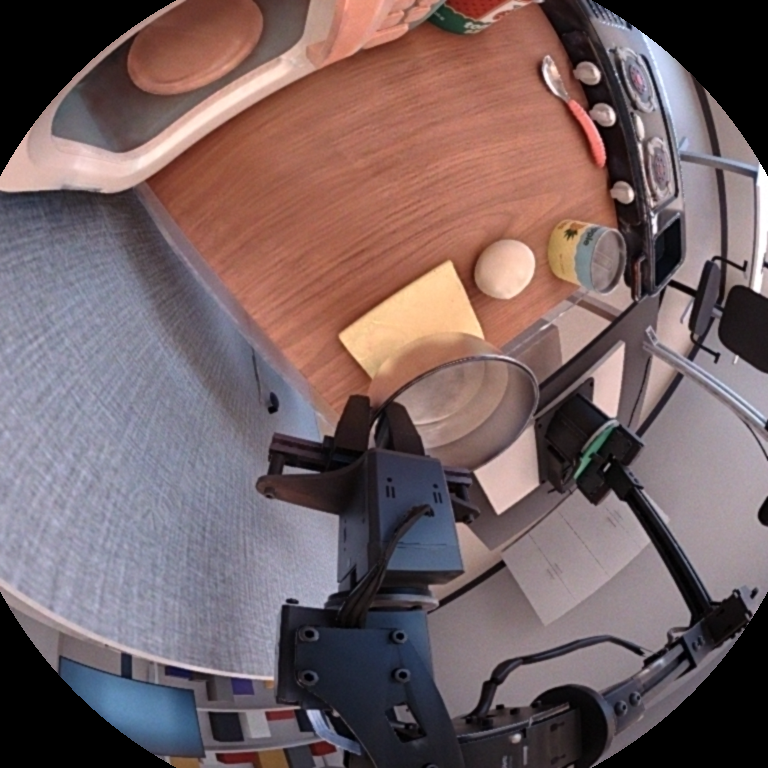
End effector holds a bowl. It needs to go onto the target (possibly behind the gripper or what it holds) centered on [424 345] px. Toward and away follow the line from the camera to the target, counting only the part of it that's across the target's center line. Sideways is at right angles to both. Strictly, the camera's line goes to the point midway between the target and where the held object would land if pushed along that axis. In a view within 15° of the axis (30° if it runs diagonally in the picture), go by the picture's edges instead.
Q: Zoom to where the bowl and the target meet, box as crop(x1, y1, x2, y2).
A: crop(230, 190, 520, 480)
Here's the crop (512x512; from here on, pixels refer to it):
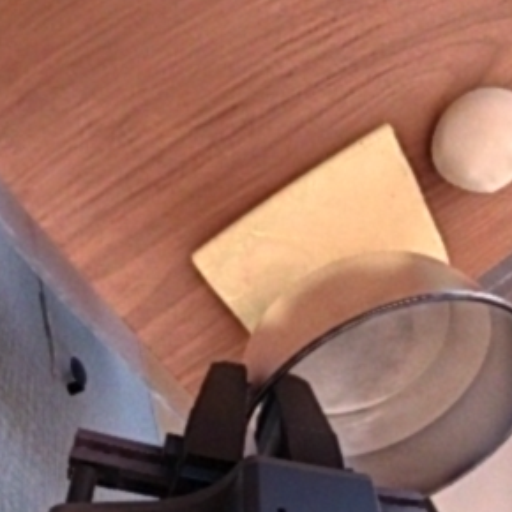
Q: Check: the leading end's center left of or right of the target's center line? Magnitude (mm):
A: Left, 16.1 mm
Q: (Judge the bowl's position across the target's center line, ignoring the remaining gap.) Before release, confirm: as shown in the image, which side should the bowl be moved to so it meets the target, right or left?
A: Right
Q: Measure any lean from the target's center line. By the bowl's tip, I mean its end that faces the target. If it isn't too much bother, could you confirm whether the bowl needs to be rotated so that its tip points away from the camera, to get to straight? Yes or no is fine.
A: Yes
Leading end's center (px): (357, 342)
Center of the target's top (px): (343, 274)
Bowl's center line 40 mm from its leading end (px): (392, 414)
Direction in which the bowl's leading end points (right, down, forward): [-0.21, -0.64, 0.74]
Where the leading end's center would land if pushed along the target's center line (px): (317, 295)
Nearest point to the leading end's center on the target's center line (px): (387, 317)
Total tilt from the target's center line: 10 degrees
